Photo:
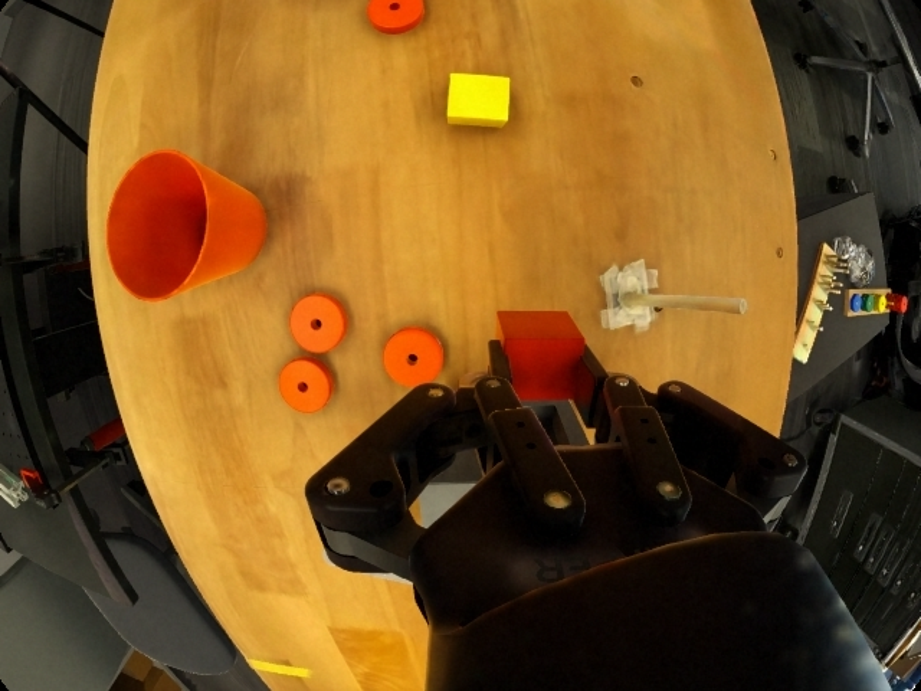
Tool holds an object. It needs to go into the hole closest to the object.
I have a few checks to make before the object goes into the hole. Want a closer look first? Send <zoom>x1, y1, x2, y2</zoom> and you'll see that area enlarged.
<zoom>390, 200, 670, 480</zoom>
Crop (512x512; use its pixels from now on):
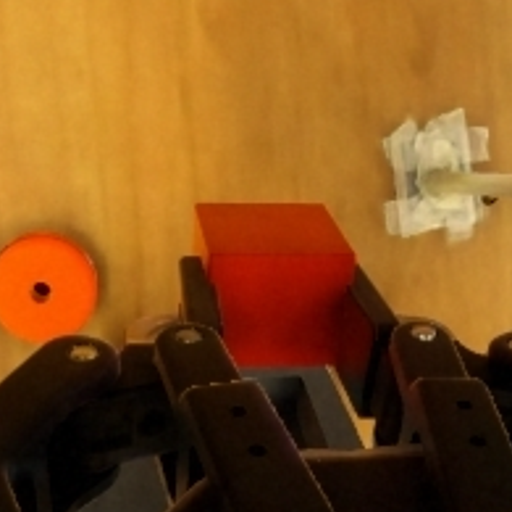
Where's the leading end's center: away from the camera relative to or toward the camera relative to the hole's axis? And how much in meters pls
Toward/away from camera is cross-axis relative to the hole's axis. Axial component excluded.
0.0103 m toward
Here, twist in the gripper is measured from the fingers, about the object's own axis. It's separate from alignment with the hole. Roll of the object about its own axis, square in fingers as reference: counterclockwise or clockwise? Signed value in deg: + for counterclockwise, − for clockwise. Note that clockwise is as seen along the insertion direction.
0
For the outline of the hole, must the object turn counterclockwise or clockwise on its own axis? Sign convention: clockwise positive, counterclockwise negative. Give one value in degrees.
-2
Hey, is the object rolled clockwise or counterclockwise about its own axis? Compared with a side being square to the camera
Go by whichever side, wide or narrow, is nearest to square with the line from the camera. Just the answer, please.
Counterclockwise
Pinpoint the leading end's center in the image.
(262, 332)
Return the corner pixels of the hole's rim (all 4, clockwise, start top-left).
(184, 380), (300, 375), (331, 449), (198, 457)
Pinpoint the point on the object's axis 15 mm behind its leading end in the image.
(267, 277)
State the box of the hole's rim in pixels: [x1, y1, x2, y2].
[184, 375, 331, 457]
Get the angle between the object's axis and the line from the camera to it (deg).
60
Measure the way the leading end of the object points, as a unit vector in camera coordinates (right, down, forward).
[0.01, 0.91, 0.42]
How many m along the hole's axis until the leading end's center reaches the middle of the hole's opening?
0.0323 m
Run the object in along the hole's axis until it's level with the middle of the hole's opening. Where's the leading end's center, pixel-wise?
(252, 435)
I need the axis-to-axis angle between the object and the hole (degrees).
0
